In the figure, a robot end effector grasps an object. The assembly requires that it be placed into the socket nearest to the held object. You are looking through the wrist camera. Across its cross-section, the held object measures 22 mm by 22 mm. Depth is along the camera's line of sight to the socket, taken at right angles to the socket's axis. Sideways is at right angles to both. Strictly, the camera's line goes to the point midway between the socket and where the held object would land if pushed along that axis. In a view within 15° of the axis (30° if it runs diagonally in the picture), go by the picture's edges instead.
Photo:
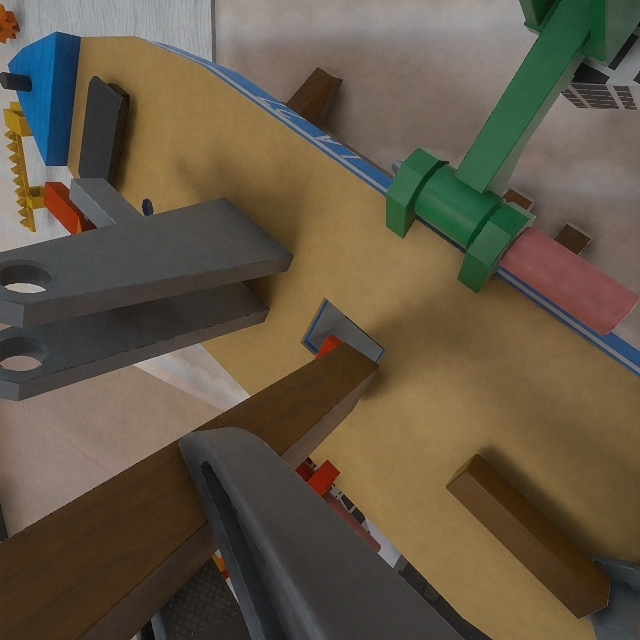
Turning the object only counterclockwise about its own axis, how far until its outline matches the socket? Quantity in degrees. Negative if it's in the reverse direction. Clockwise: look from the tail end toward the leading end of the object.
-5
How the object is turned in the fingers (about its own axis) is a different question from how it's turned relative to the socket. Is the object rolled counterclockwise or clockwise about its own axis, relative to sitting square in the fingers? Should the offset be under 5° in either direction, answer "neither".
counterclockwise
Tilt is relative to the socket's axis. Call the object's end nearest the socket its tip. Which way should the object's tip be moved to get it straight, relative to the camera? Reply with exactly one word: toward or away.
toward
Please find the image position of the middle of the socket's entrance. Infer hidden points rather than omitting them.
[340, 346]
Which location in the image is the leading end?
[343, 370]
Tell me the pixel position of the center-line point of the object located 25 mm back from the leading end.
[317, 389]
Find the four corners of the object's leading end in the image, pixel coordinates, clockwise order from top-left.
[333, 332], [380, 364], [353, 408], [308, 377]
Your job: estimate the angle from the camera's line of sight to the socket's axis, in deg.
39
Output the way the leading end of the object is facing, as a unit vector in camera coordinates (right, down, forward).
[0.39, -0.16, 0.91]
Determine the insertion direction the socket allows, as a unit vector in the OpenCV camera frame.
[0.58, -0.25, 0.77]
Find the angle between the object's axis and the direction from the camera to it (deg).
25
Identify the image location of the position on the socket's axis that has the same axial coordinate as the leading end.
[334, 349]
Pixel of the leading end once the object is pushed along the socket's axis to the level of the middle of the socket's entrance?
[349, 367]
